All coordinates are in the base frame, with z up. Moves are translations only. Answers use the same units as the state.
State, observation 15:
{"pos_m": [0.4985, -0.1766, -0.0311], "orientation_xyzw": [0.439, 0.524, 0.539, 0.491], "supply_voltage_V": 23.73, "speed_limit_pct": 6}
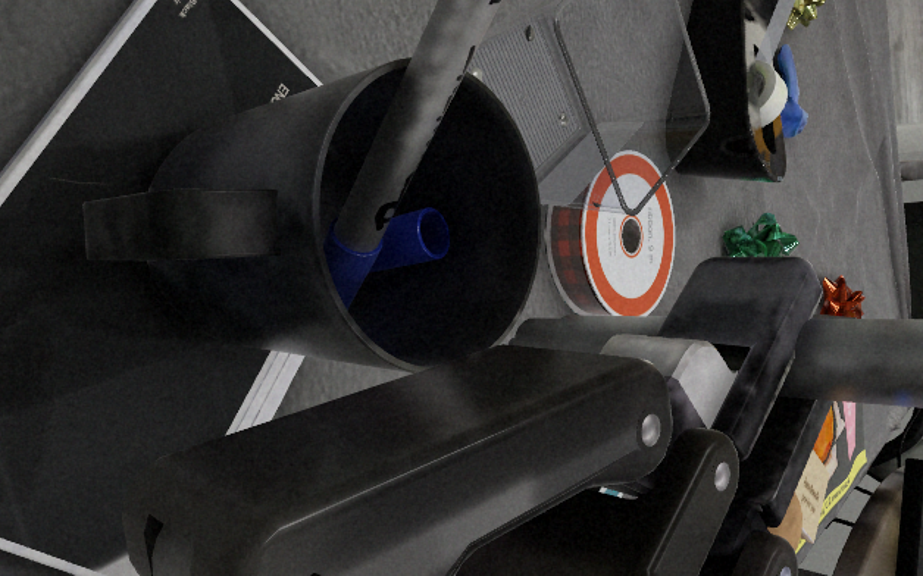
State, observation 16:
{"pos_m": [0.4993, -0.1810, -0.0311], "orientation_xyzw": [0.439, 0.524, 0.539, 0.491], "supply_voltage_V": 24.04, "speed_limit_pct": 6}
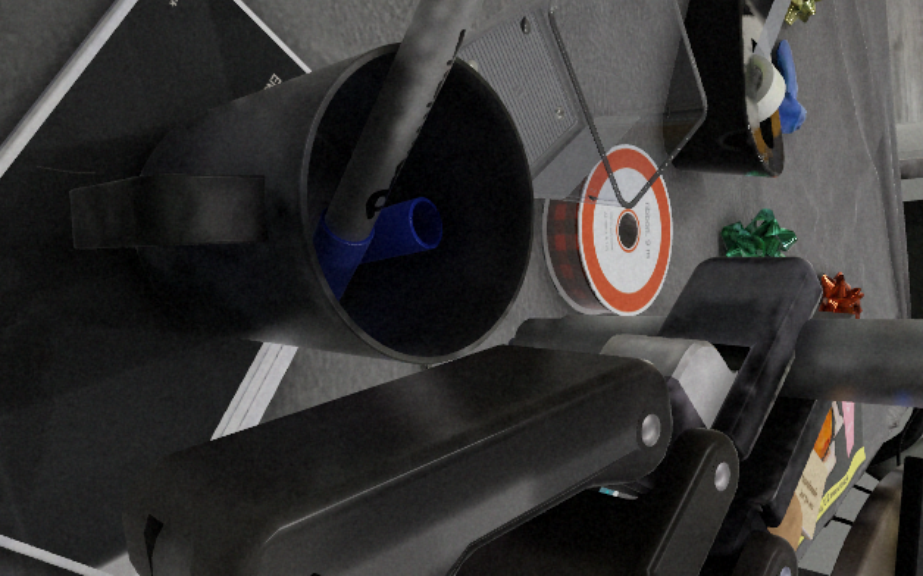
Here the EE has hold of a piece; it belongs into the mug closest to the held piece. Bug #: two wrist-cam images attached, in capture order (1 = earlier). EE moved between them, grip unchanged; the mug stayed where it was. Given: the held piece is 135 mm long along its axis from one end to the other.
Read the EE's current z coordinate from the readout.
-0.0311

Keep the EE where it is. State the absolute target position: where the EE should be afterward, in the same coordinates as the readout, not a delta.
[0.4993, -0.1810, -0.0311]
